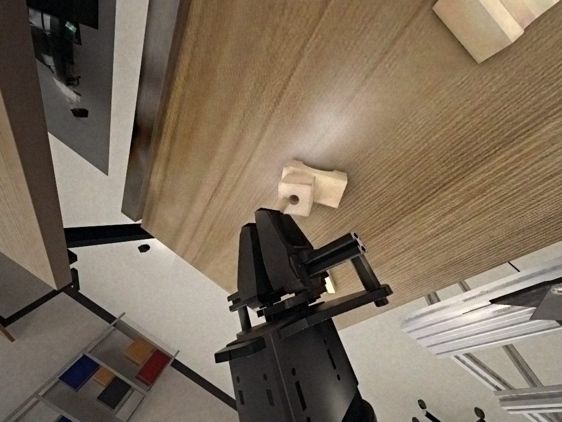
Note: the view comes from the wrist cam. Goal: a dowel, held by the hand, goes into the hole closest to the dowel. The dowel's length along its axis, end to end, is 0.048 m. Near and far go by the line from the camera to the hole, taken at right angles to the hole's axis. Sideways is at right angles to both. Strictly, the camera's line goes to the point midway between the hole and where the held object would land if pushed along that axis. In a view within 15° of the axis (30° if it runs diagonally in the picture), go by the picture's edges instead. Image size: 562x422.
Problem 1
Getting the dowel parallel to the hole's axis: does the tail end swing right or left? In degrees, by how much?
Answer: Right, 0.9 deg

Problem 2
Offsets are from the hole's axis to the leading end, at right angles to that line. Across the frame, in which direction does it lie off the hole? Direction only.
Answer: left

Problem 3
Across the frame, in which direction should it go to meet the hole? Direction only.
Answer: right

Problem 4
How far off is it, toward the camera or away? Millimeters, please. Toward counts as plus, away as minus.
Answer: -5 mm

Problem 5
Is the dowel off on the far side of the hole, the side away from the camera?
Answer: Yes

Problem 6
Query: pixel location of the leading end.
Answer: (284, 201)

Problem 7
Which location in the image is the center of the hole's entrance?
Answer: (293, 200)

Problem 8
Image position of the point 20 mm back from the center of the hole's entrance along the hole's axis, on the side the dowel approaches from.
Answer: (288, 210)

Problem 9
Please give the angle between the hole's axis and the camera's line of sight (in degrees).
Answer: 27.0 deg

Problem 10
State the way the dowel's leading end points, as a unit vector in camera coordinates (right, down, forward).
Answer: [0.29, -0.43, 0.85]

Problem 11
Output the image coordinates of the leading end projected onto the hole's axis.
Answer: (293, 201)

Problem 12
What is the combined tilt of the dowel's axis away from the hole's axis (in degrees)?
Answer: 1.1 deg
